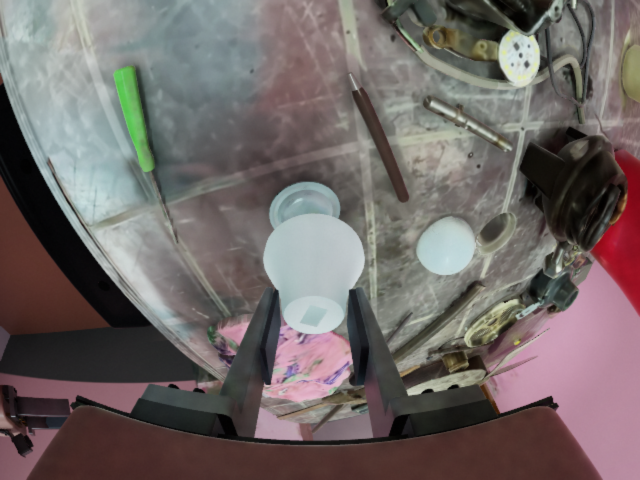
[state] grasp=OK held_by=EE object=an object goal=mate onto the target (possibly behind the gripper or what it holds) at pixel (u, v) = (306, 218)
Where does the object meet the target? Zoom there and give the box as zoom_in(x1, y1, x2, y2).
zoom_in(220, 190, 410, 380)
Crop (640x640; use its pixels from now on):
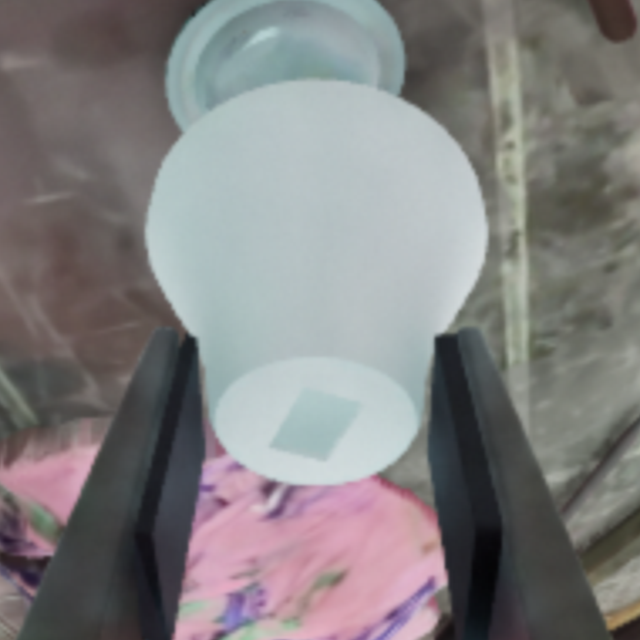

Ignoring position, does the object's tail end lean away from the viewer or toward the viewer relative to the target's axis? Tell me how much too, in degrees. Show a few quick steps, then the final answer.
Leading end at (316, 219)
30 mm back along its center line: (315, 340)
If it were straight, that would be at (348, 351)
The difference has a component of 15.4 px toward the viewer
At about 4.02 px/mm, that's 15.4 / 4.02 = 3.8 mm
Its tail end leans asin(3.8 / 30) = 7° that way, so its leading end points away from the viewer
=> 7° toward

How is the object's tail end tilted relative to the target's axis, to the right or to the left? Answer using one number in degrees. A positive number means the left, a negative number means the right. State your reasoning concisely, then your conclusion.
Leading end at (316, 219)
30 mm back along its center line: (315, 340)
If it were straight, that would be at (348, 351)
The difference has a component of 28.9 px to the left
At about 6.55 px/mm, that's 28.9 / 6.55 = 4.4 mm
Its tail end leans asin(4.4 / 30) = 8° that way, so its leading end points to the right
=> 8

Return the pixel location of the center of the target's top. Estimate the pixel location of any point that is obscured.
(291, 94)

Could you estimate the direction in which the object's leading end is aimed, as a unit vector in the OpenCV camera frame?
[-0.01, -0.57, 0.82]

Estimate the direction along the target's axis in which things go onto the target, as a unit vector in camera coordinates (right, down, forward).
[-0.18, -0.64, 0.75]

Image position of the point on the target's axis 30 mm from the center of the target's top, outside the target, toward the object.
(314, 191)

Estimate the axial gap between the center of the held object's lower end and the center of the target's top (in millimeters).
36.6

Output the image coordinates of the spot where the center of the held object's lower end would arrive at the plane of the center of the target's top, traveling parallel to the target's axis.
(287, 98)
